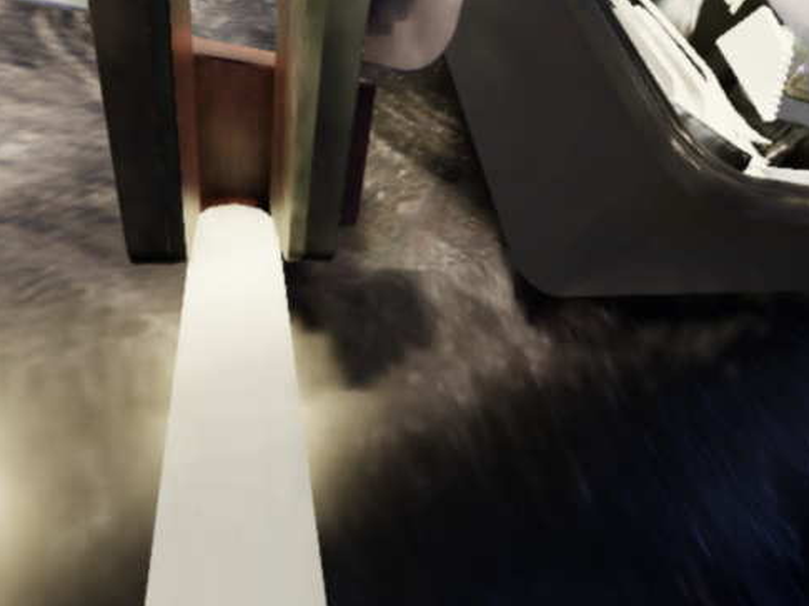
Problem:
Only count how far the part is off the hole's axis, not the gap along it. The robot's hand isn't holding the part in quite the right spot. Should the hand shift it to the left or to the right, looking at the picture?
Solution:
It should shift it to the left.

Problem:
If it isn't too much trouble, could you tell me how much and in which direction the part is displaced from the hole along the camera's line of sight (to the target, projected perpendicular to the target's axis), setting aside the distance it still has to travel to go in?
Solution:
0.6 mm toward the camera

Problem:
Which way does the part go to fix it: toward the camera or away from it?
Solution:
Away from the camera, 0.6 mm.
